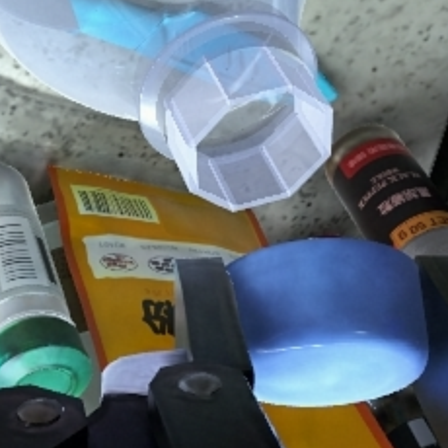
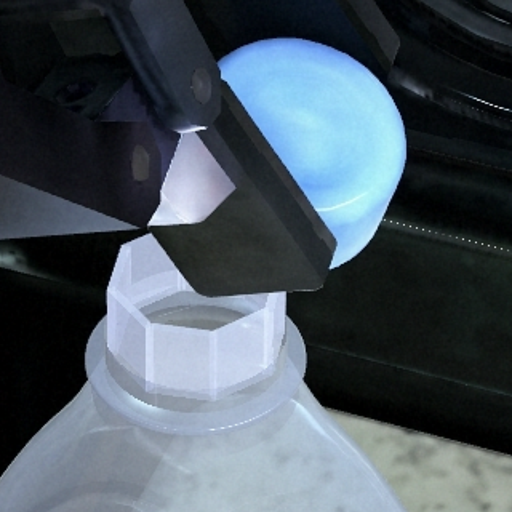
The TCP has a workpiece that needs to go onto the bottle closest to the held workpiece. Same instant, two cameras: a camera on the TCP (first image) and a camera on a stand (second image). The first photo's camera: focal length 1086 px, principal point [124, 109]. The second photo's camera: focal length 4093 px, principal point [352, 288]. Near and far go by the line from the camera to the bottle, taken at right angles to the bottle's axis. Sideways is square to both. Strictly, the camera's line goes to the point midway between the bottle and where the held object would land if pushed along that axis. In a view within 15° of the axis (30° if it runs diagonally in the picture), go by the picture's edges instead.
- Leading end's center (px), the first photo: [314, 282]
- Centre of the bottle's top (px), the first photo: [261, 150]
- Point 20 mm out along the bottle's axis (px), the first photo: [309, 235]
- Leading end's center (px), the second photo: [277, 179]
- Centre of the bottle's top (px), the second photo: [196, 278]
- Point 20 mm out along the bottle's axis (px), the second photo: [196, 172]
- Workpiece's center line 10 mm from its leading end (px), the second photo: [294, 143]
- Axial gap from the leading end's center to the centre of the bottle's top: 19.6 mm
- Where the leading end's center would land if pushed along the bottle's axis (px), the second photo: [275, 282]
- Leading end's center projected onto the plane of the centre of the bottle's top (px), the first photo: [268, 198]
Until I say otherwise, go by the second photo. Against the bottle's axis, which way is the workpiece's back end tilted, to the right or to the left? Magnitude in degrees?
Right, 14°
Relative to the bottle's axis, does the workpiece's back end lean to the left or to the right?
Right
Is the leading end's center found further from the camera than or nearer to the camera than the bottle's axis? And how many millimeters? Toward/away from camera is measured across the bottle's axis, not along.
Nearer, 0.9 mm
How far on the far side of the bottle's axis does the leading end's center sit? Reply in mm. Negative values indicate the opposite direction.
-0.9
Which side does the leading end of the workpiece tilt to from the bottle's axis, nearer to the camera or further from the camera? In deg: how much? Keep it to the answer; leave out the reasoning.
Further, 19°
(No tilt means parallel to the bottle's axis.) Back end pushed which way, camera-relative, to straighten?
Away from the camera.
